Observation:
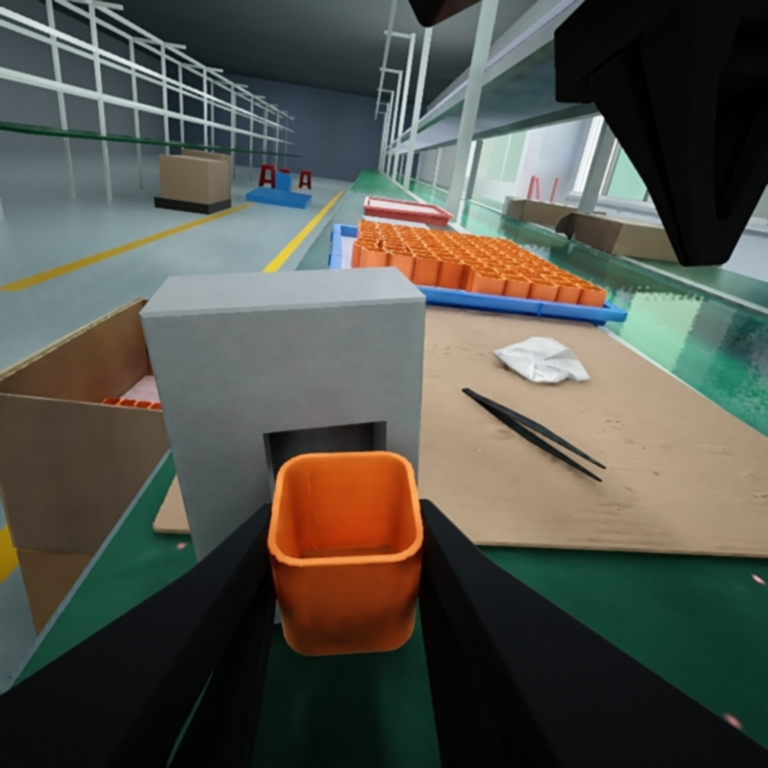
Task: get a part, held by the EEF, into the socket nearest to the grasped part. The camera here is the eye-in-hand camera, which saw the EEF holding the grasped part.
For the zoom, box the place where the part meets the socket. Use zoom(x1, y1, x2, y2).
zoom(210, 360, 520, 670)
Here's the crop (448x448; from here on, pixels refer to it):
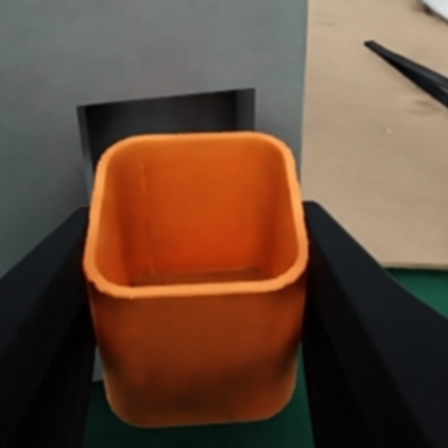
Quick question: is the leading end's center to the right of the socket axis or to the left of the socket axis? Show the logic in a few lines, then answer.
Leading end at [198, 203], socket at [172, 175]
Gap along the axis ≈ 9.5 mm
Pushed straight in, it lands at [191, 172]
Its miss has a component of 19.8 px right
Scale that way ≈ 5.14 px/mm
Offset = 19.8 / 5.14 = 3.9 mm
Answer: Right
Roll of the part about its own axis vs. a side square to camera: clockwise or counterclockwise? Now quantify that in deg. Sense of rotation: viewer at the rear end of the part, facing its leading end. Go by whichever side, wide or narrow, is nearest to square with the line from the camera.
1° counterclockwise
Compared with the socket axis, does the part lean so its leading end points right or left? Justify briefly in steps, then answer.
Leading end at [198, 203]
30 mm back along its center line: [200, 355]
If it were straight, that would be at [226, 337]
The difference has a component of 28.7 px left
At about 6.86 px/mm, that's 28.7 / 6.86 = 4.2 mm
Its rear end leans asin(4.2 / 30) = 8° that way, so its leading end points right
Answer: Right
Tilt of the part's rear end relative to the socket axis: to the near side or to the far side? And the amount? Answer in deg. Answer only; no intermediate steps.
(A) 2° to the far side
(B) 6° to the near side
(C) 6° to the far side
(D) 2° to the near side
C
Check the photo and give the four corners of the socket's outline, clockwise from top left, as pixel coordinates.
[76, 105], [255, 87], [254, 235], [95, 257]
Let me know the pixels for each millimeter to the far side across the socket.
4.1
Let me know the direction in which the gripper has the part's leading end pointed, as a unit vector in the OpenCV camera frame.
[-0.07, -0.54, 0.84]
